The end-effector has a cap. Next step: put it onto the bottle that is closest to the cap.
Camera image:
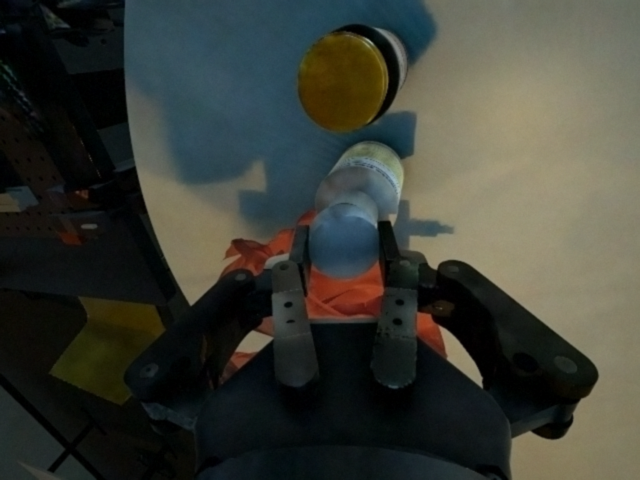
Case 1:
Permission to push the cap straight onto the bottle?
Not yet. Tilt the cap's rear end 16.1 degrees left and 10.4 degrees to the far side, pivoting on its leading end. Then push it straight on.

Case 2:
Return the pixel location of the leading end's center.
(342, 236)

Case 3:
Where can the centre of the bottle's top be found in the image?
(346, 226)

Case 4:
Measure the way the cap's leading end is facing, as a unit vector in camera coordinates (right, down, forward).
[-0.04, -0.47, 0.88]

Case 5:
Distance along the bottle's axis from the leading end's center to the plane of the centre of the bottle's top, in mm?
11.2 mm

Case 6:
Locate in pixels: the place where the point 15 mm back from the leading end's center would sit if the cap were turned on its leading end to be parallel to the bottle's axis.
(336, 250)

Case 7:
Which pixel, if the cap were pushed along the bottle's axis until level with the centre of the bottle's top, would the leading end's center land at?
(346, 226)
